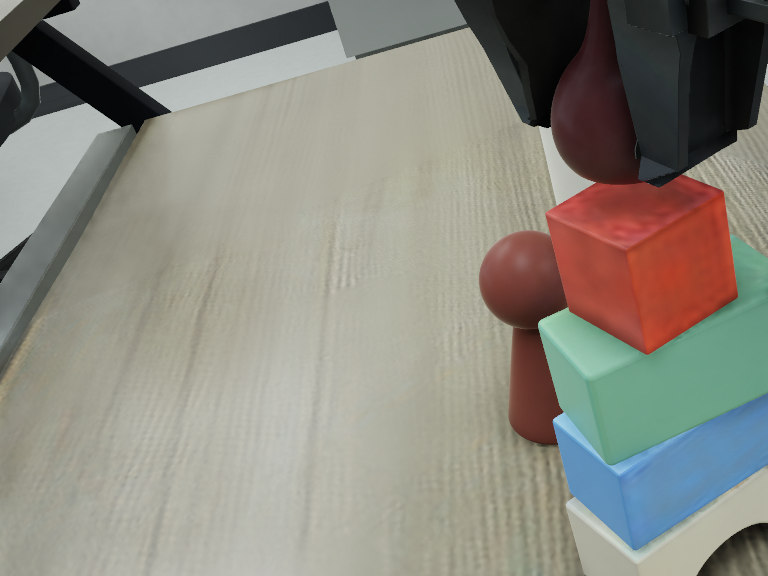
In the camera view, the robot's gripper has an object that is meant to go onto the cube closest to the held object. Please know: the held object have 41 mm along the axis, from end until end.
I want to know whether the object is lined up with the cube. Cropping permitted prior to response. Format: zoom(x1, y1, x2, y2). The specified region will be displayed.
zoom(388, 20, 768, 400)
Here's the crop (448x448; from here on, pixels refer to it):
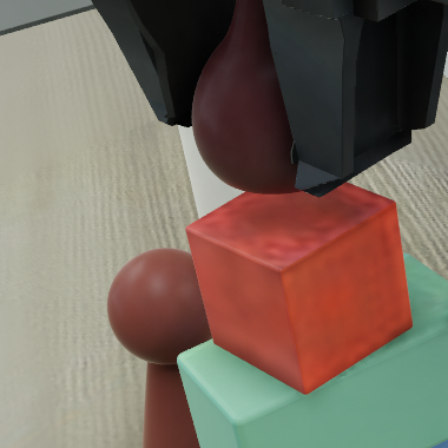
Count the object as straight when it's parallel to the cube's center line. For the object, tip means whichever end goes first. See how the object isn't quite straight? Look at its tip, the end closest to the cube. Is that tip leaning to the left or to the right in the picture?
Left
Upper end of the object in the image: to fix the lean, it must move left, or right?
left
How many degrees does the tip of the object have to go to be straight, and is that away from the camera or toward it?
3.8°, toward the camera
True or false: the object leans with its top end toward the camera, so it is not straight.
True
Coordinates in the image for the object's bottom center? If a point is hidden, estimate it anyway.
[285, 154]
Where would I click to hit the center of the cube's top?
[286, 211]
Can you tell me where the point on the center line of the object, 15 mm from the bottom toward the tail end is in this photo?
[278, 84]
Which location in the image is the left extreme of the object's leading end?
[207, 166]
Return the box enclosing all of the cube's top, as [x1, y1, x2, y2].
[180, 160, 401, 271]
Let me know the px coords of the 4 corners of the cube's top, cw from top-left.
[180, 223], [295, 160], [401, 198], [276, 271]
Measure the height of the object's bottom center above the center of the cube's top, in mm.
11.3 mm
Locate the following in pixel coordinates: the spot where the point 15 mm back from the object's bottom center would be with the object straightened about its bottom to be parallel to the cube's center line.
[272, 82]
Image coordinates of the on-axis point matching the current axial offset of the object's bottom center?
[277, 160]
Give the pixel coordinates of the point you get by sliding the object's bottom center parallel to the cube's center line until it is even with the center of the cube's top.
[294, 206]
